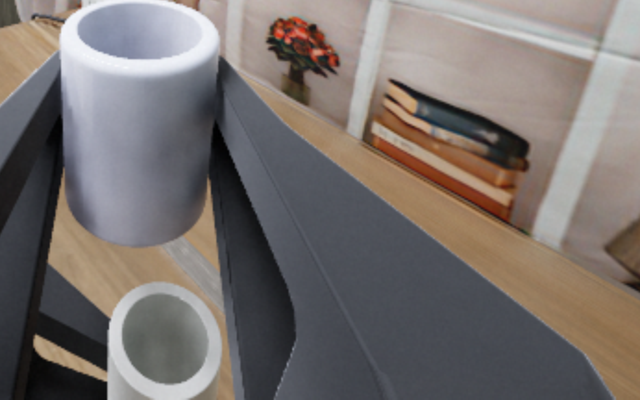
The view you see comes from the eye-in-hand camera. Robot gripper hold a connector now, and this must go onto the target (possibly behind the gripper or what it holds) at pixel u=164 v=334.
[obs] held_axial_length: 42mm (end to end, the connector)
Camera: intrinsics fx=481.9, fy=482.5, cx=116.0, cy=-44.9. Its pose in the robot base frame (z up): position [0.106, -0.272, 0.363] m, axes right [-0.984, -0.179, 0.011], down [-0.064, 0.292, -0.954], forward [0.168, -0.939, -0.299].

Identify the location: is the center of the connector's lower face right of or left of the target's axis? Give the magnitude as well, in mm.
left, 8.3 mm
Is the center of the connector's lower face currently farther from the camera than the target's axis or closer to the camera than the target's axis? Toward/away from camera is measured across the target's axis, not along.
farther
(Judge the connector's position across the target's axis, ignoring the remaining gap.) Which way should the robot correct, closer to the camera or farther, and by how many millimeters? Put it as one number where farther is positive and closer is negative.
-12.1 mm
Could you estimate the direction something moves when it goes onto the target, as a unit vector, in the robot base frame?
[0.00, 0.00, -1.00]
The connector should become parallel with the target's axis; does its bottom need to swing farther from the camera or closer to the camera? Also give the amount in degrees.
closer, 0.9°
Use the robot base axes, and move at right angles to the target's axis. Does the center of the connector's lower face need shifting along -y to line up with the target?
no
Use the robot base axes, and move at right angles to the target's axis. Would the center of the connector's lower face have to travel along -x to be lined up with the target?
yes
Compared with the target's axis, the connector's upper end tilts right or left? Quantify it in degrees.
0.0°
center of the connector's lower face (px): [135, 187]
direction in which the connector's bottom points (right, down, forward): [-0.01, 0.95, 0.31]
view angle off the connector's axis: 46.1°
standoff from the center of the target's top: 29.4 mm
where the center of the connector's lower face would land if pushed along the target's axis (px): [132, 281]
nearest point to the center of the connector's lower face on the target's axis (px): [170, 234]
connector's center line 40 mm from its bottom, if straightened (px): [139, 35]
